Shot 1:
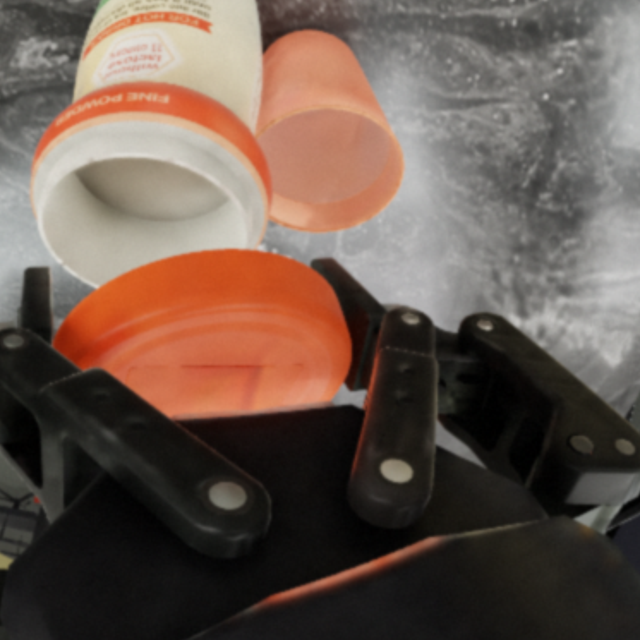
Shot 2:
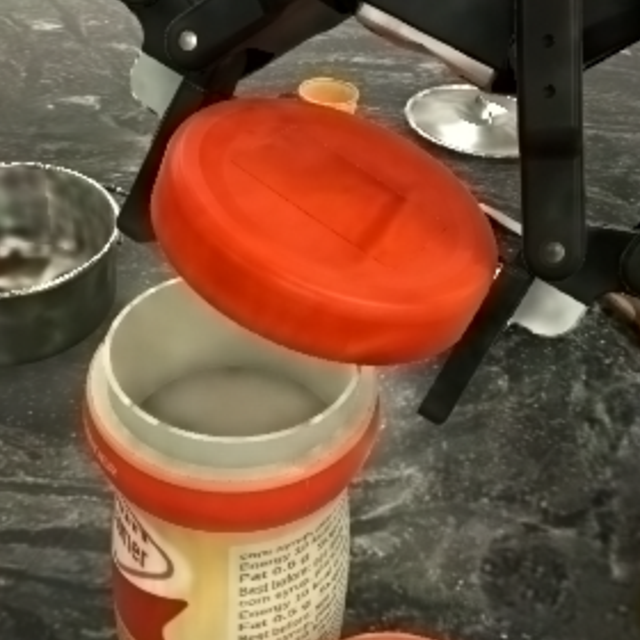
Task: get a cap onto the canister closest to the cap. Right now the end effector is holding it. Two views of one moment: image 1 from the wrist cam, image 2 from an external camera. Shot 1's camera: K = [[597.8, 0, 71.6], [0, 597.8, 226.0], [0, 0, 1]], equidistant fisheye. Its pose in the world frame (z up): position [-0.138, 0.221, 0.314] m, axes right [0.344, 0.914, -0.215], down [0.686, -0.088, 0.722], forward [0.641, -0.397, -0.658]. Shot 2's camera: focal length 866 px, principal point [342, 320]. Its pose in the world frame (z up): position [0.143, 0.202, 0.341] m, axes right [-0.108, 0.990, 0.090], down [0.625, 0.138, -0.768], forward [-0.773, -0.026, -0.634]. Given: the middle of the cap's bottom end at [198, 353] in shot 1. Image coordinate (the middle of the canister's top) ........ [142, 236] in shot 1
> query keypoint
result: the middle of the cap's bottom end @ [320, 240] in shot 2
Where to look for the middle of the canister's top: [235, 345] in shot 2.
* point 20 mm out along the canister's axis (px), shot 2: [236, 282]
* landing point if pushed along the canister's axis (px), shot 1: [209, 241]
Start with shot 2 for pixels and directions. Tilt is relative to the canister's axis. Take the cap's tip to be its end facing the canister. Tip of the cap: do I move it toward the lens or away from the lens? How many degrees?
Toward the lens, 2°
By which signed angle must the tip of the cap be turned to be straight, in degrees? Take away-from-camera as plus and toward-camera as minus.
-2°
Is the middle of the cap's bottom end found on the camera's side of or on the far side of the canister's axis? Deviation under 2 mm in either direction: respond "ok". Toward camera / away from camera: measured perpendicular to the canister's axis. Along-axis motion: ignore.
camera's side
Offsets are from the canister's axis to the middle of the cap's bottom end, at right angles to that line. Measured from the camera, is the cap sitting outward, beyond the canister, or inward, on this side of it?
Inward
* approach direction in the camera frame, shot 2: [-0.09, 0.77, 0.63]
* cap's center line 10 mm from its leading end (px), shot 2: [336, 204]
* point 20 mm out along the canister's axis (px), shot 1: [132, 290]
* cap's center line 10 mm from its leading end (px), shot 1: [205, 386]
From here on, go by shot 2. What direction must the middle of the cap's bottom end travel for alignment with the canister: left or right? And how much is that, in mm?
18.4 mm left
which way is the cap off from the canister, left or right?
right
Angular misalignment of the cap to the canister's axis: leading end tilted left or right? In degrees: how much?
15° left
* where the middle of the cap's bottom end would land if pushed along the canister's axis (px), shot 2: [309, 368]
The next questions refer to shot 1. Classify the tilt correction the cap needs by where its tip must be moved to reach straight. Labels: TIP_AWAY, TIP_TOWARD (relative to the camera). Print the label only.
TIP_TOWARD
